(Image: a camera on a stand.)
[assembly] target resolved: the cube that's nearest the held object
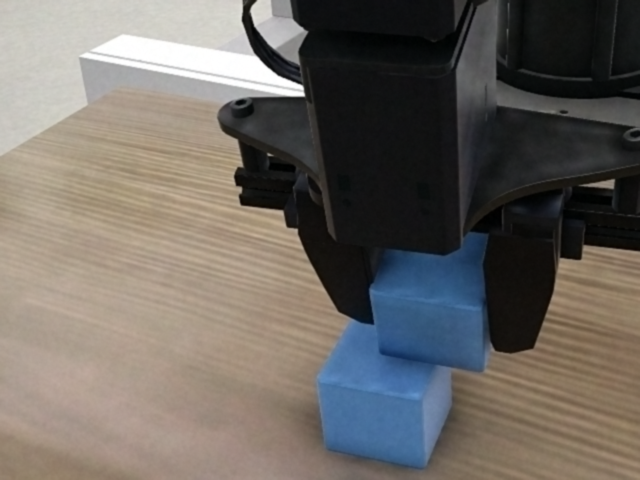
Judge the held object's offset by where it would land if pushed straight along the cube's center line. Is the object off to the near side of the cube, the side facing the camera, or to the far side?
far

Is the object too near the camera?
No
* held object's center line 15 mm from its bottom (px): (439,288)
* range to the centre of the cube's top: 27.9 cm

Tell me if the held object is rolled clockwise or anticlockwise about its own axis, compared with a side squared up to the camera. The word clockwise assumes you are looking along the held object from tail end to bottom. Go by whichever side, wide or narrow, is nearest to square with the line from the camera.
clockwise

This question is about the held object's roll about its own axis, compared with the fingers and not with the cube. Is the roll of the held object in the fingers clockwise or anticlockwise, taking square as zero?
clockwise
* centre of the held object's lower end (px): (443,323)
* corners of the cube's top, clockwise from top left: (351,316), (450,332), (421,397), (314,377)

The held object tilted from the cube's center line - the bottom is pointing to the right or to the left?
right
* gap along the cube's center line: 4.3 mm

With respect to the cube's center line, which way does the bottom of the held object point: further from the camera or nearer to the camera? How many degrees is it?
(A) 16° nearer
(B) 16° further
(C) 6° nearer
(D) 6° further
B

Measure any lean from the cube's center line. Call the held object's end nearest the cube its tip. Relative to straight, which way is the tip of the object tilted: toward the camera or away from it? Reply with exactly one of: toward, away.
away
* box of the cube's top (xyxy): [314, 316, 450, 397]
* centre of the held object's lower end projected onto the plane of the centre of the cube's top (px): (443,336)
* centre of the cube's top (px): (384,354)
